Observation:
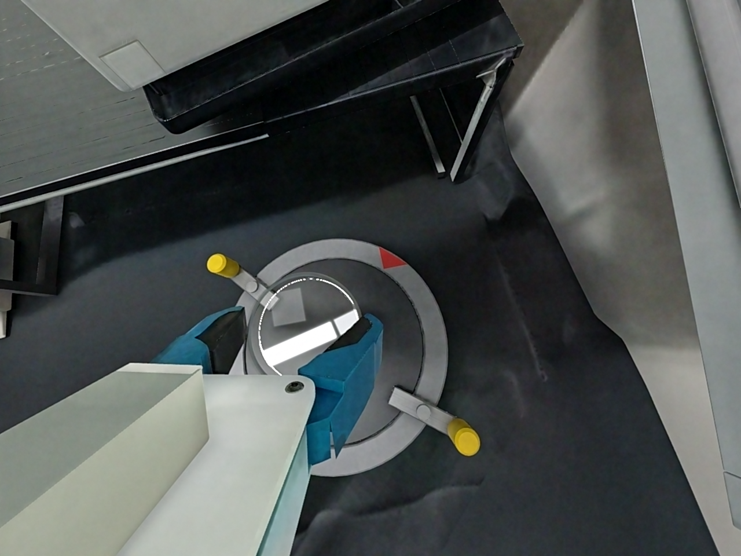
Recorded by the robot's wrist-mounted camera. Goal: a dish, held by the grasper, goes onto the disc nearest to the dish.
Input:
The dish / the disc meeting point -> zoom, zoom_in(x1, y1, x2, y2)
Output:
zoom_in(130, 160, 470, 500)
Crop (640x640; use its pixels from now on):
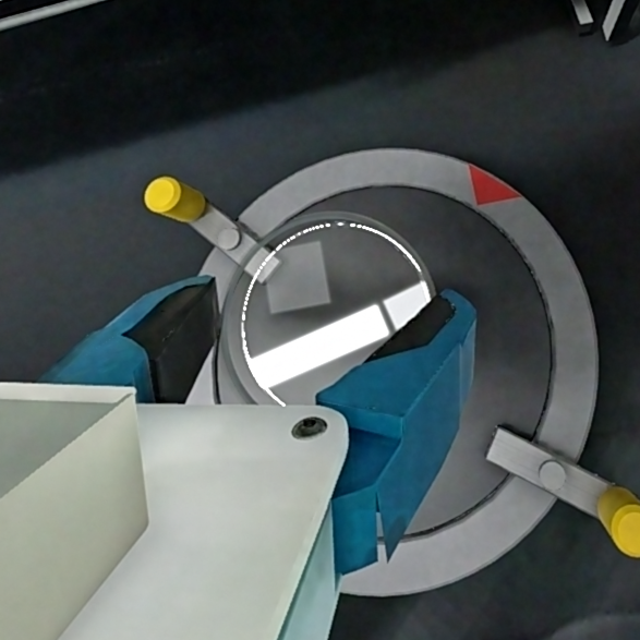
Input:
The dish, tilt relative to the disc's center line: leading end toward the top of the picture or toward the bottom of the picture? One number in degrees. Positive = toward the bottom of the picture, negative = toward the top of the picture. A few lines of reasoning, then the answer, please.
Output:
Leading end at [335, 319]
10 mm back along its center line: [327, 321]
If it were straight, that would be at [328, 319]
The difference has a component of 2.2 px toward the bottom of the picture
At about 2.4 px/mm, that's 2.2 / 2.4 = 0.9 mm
Its tail end leans asin(0.9 / 10) = 5° that way, so its leading end points toward the top of the picture
Answer: -5
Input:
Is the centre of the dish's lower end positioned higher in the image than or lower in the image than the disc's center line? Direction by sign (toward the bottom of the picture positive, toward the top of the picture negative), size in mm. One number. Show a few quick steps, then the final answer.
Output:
Leading end at [335, 319], disc at [381, 346]
Gap along the axis ≈ 27.7 mm
Pushed straight on, it lands at [352, 320]
Its miss has a component of 25.8 px toward the top of the picture
Scale that way ≈ 2.03 px/mm
Offset = 25.8 / 2.03 = 12.7 mm
Answer: -12.7
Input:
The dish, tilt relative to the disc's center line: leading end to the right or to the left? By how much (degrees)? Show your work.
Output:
Leading end at [335, 319]
10 mm back along its center line: [327, 321]
If it were straight, that would be at [328, 319]
The difference has a component of 0.6 px to the left
At about 2.3 px/mm, that's 0.6 / 2.3 = 0.3 mm
Its tail end leans asin(0.3 / 10) = 2° that way, so its leading end points to the right
Answer: 2° right
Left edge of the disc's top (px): [217, 345]
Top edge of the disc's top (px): [387, 184]
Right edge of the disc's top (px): [552, 346]
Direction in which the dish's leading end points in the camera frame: [0.08, 0.14, 0.99]
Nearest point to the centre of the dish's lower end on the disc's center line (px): [368, 348]
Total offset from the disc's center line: 19.8 mm
